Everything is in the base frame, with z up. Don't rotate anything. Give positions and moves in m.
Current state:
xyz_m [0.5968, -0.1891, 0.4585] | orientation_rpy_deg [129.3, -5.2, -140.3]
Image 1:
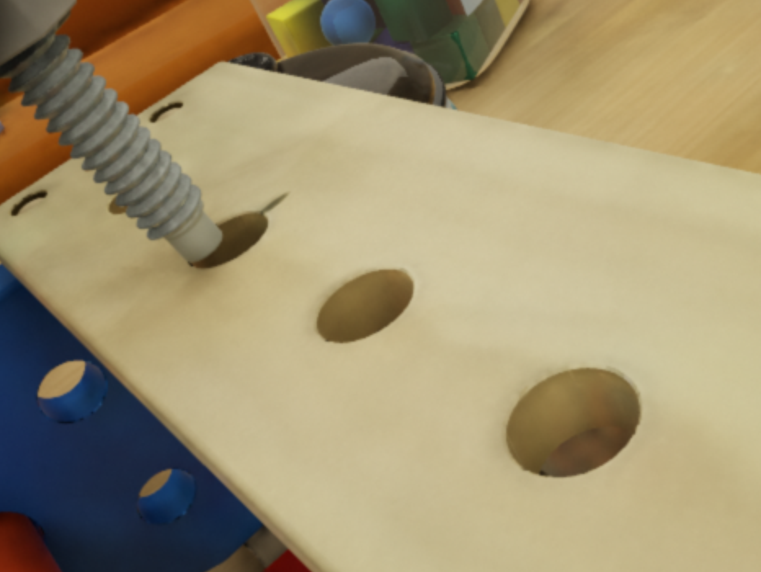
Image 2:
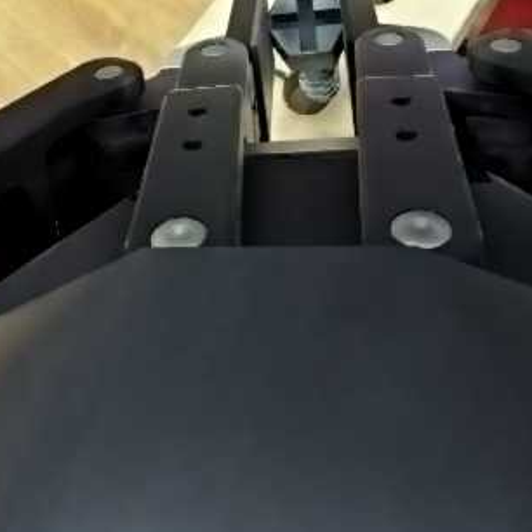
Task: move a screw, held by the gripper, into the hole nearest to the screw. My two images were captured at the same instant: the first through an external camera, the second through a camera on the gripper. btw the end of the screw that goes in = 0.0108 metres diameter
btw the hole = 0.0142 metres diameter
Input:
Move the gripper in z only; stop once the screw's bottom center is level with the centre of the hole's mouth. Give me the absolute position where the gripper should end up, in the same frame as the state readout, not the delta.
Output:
[0.5968, -0.1891, 0.4565]

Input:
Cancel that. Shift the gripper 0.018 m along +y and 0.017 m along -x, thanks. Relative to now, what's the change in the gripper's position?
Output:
[-0.0170, 0.0180, 0.0000]
